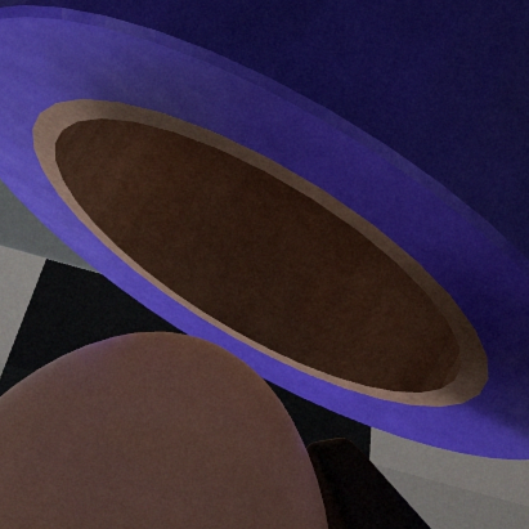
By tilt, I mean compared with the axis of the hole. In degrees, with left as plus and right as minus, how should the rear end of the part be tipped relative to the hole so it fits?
+10°

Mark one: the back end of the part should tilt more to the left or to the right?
left

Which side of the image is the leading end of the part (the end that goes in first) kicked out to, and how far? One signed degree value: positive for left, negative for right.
10°

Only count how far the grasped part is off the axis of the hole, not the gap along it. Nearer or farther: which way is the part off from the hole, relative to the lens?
Farther

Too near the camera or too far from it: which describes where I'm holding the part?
Too far from it.

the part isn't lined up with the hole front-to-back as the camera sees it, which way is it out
back, away from the camera

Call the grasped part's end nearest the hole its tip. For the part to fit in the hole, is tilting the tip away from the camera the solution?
No

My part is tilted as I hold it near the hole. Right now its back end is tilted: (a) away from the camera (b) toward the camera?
b
